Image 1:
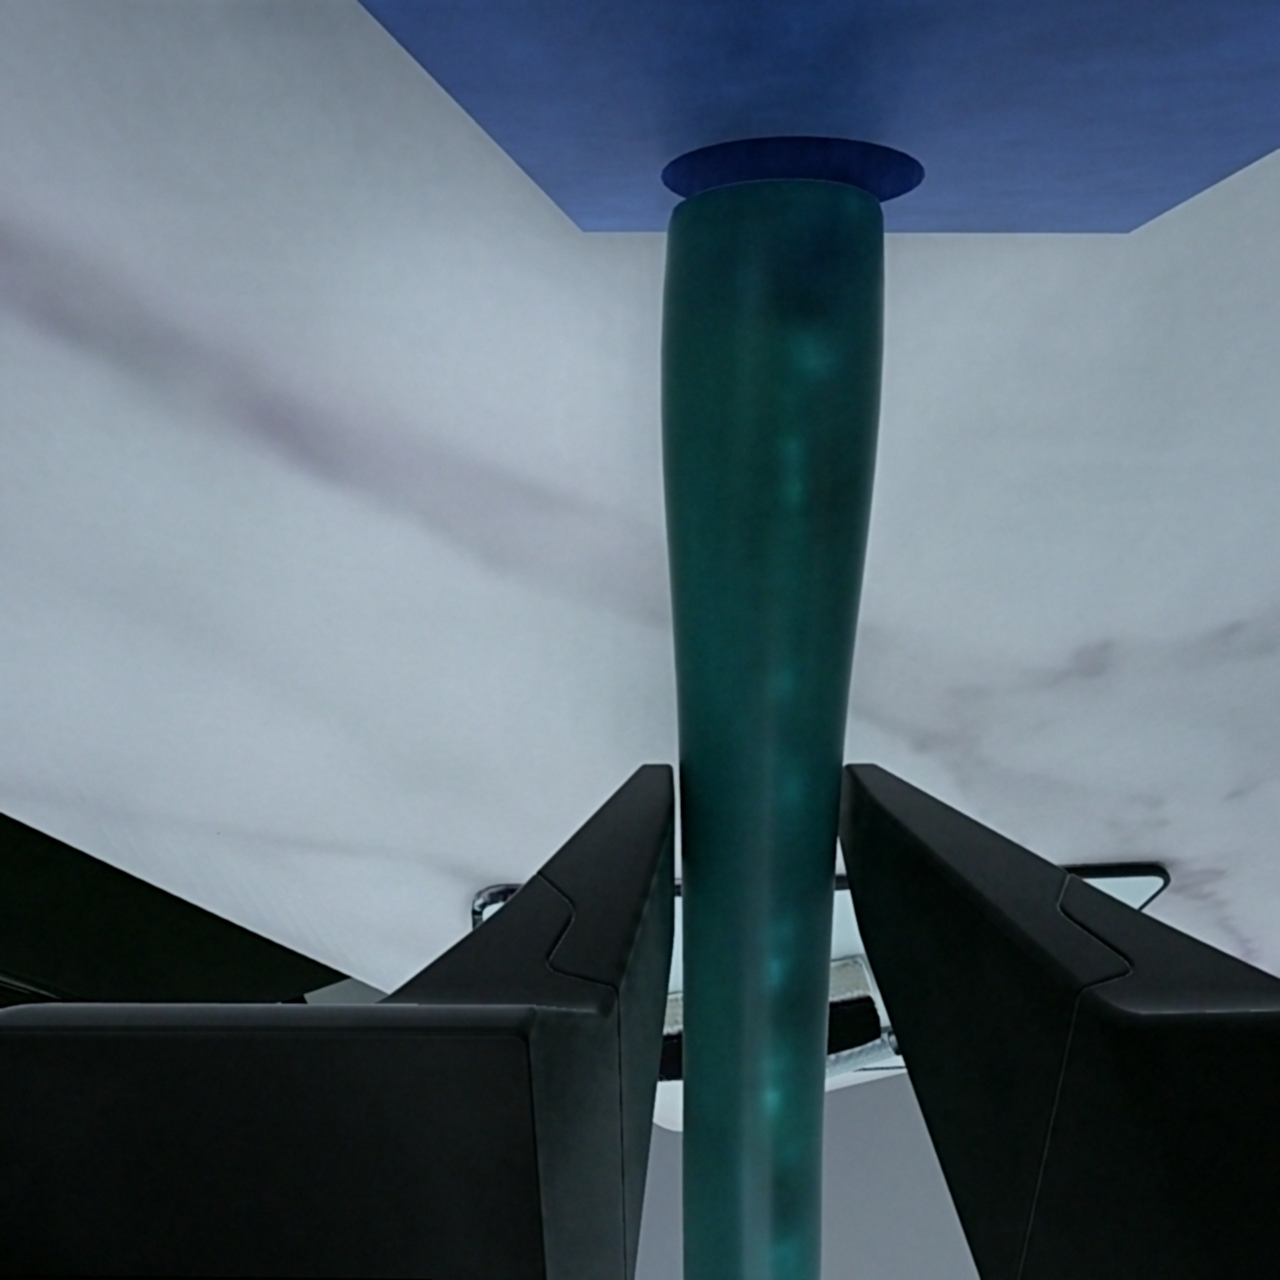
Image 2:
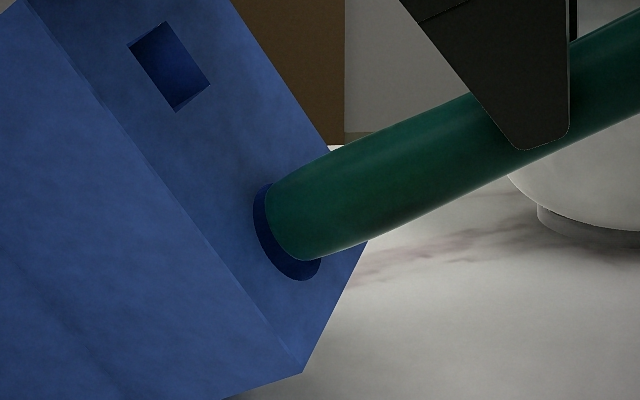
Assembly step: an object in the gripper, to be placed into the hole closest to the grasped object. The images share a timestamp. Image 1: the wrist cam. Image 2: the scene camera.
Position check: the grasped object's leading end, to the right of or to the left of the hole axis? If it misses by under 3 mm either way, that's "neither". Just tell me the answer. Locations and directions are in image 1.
neither
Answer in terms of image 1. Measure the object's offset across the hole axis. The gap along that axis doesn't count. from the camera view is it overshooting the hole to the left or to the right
to the left
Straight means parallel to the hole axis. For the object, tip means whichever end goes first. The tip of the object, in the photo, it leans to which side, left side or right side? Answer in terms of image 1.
left
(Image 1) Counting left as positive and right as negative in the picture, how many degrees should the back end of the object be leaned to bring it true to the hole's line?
3.1°
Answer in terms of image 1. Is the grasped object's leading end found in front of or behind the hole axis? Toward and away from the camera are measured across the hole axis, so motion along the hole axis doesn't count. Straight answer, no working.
In front
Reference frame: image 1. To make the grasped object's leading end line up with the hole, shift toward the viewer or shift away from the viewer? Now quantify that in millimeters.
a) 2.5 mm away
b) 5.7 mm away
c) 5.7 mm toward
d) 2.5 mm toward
a
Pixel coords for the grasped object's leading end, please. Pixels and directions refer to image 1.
(773, 203)
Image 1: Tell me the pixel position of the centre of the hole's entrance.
(790, 180)
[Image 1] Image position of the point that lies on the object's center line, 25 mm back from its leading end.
(768, 448)
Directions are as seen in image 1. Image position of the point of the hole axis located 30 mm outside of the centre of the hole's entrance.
(768, 468)
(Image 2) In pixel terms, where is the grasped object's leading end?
(289, 223)
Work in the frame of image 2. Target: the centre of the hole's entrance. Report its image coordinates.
(288, 231)
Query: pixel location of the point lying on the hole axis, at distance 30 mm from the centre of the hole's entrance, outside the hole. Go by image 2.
(381, 188)
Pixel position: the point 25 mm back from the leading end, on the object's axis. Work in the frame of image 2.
(368, 184)
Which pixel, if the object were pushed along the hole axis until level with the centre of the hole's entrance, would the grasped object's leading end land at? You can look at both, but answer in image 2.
(281, 226)
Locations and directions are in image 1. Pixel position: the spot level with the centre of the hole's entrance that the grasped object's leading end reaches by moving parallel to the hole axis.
(775, 173)
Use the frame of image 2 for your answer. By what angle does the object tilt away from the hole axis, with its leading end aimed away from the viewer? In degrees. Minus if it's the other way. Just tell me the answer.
-3.1
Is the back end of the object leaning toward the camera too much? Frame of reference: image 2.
No
